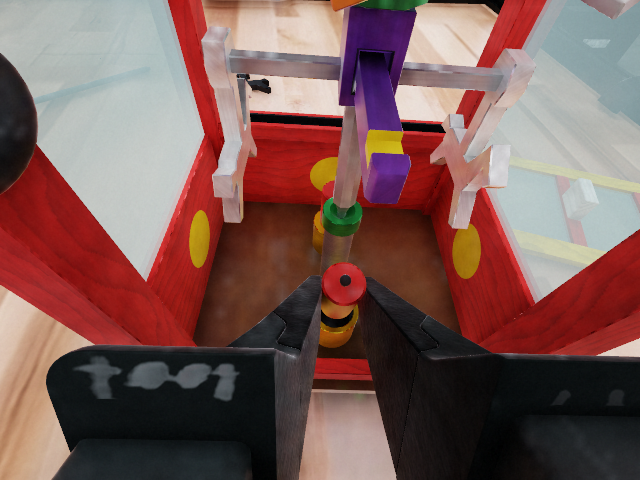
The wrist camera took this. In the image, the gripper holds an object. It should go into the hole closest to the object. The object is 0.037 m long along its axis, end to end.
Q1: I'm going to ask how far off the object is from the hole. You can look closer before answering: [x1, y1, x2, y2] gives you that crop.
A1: [220, 200, 390, 370]
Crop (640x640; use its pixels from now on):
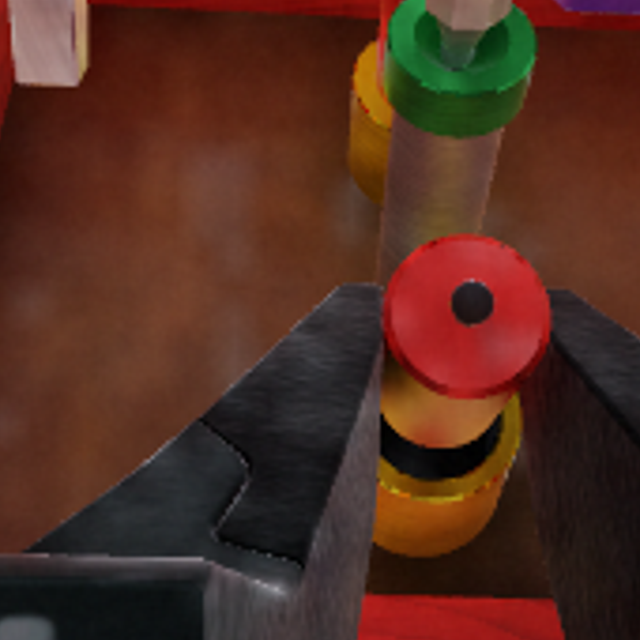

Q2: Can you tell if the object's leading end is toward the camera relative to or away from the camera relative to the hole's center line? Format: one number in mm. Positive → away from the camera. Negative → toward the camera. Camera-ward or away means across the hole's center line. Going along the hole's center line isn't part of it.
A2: 1.5

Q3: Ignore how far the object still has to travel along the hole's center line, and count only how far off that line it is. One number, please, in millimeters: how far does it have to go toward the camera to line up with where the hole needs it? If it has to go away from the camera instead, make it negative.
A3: +1.5 mm

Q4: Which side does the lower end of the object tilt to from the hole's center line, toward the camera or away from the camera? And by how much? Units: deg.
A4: away, 15.4°

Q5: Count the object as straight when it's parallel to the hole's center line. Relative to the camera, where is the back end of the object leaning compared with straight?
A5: Toward the camera
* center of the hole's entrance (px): (432, 412)
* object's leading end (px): (438, 383)
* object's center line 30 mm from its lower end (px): (465, 318)
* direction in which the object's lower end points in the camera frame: [-0.03, 0.37, 0.93]
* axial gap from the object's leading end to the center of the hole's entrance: 4.3 mm
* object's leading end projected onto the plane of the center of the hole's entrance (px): (434, 400)
